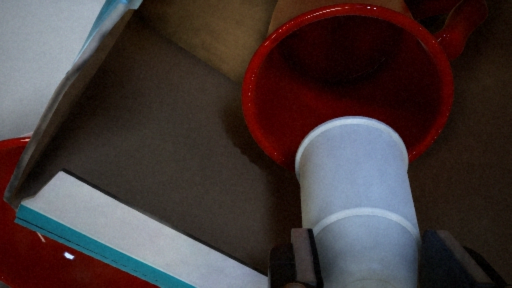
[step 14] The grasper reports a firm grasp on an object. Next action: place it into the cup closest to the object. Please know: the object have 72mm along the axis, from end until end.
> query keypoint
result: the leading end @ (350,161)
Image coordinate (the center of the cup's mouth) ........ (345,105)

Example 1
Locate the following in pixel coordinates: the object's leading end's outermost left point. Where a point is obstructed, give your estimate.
(295,166)

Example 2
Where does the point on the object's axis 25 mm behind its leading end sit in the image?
(355,200)

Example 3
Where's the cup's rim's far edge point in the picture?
(351,177)

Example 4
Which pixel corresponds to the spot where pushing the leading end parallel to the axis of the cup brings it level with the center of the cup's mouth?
(347,130)

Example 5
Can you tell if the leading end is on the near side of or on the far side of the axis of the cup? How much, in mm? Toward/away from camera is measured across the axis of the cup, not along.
far side, 13.3 mm

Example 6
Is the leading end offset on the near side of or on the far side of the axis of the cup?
far side

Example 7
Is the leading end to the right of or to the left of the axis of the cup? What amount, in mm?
right, 0.2 mm

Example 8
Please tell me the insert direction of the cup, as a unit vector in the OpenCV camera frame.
[0.09, -0.60, 0.80]

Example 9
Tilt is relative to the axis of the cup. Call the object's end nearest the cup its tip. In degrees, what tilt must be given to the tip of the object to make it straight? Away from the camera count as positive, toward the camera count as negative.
-3°

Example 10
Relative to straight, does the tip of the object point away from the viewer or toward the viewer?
away

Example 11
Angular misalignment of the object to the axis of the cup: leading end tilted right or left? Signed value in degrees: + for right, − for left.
-1

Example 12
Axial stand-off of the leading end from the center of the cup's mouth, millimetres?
22.6 mm
